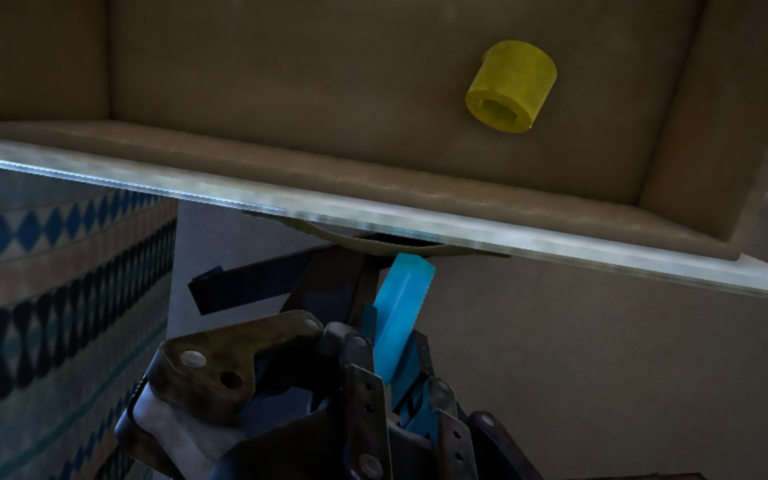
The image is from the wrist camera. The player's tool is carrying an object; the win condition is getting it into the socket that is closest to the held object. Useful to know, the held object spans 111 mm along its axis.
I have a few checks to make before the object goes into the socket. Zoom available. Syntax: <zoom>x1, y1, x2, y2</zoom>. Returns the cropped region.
<zoom>260, 0, 670, 410</zoom>
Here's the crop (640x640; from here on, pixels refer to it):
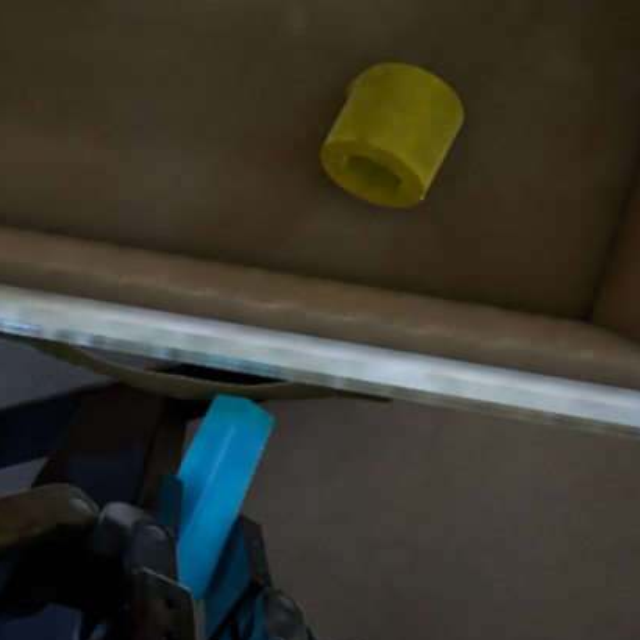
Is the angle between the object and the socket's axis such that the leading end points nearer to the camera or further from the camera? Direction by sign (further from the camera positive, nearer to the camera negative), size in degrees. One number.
+21
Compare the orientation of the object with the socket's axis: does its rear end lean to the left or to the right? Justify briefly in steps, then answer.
Leading end at (244, 411)
50 mm back along its center line: (182, 554)
If it were straight, that would be at (169, 551)
The difference has a component of 12.5 px to the right
At about 3.35 px/mm, that's 12.5 / 3.35 = 3.7 mm
Its rear end leans asin(3.7 / 50) = 4° that way, so its leading end points to the left
Answer: right
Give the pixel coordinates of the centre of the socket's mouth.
(370, 175)
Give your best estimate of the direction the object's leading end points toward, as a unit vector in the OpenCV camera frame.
[0.39, -0.80, 0.46]
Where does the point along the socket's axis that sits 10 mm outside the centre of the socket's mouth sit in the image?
(357, 200)
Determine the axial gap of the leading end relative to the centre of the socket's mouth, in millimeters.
91.3 mm
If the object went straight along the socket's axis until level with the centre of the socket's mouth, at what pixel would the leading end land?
(371, 172)
